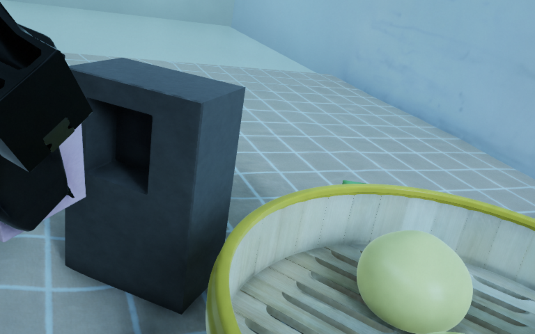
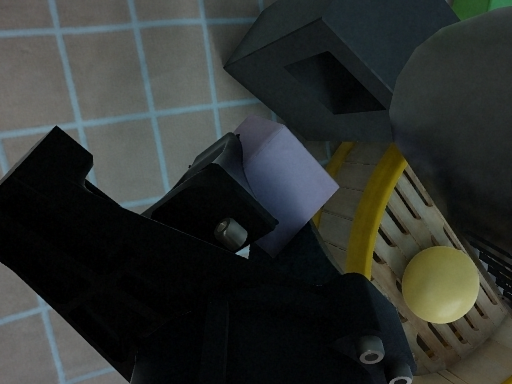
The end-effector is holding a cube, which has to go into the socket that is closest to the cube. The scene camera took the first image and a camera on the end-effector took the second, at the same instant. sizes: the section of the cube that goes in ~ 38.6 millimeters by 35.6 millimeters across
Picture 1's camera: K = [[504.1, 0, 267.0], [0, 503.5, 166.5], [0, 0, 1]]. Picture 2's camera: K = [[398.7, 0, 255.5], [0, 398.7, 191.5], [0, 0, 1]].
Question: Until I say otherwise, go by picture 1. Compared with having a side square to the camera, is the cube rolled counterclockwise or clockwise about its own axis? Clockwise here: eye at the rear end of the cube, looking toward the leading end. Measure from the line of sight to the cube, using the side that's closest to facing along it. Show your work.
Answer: Across its leading end, its midline runs from (50, 99) to (57, 181)
Square to the camera, that would run from (32, 99) to (74, 184)
So it's rolled about 35° clockwise
=> clockwise

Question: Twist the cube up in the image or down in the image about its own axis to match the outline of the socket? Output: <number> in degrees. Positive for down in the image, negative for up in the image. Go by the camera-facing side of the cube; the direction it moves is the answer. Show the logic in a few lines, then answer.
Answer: Across its leading end, its midline runs from (50, 99) to (57, 181)
Matched to the socket, that would run from (48, 98) to (59, 182)
So it's rolled about 4° down in the image
=> -4

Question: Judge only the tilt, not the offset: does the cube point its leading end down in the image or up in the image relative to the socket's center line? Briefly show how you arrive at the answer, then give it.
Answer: Leading end at (54, 142)
10 mm back along its center line: (33, 151)
If it were straight, that would be at (35, 148)
The difference has a component of 1.4 px down in the image
At about 2.58 px/mm, that's 1.4 / 2.58 = 0.5 mm
Its rear end leans asin(0.5 / 10) = 3° that way, so its leading end points up in the image
=> up

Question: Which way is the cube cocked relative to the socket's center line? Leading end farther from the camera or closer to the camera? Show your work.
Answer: Leading end at (54, 142)
10 mm back along its center line: (33, 151)
If it were straight, that would be at (35, 148)
The difference has a component of 3.1 px farther from the camera
At about 1.78 px/mm, that's 3.1 / 1.78 = 1.7 mm
Its rear end leans asin(1.7 / 10) = 10° that way, so its leading end points closer to the camera
=> closer

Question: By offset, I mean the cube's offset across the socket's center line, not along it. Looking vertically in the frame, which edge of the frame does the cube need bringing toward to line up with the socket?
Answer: The bottom edge

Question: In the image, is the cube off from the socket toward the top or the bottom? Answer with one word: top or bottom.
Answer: top
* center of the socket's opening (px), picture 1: (117, 146)
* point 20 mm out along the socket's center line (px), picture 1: (88, 157)
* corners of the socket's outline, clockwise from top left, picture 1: (86, 97), (152, 115), (147, 194), (85, 174)
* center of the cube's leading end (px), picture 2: (293, 147)
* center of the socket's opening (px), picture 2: (331, 87)
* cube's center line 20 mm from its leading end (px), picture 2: (261, 182)
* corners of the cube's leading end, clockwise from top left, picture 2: (250, 112), (286, 122), (342, 185), (298, 165)
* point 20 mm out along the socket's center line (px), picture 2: (308, 122)
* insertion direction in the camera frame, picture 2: [0.54, -0.83, 0.12]
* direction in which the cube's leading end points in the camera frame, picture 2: [0.68, -0.74, 0.04]
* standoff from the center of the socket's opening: 36.0 mm
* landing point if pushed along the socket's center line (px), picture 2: (338, 78)
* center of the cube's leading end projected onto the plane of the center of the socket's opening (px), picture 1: (110, 123)

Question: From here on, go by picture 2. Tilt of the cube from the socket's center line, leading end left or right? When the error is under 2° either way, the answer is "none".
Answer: right

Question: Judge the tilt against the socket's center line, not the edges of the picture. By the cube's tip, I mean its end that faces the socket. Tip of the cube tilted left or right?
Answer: Right

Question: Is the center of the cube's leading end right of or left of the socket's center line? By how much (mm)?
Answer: right, 0.4 mm
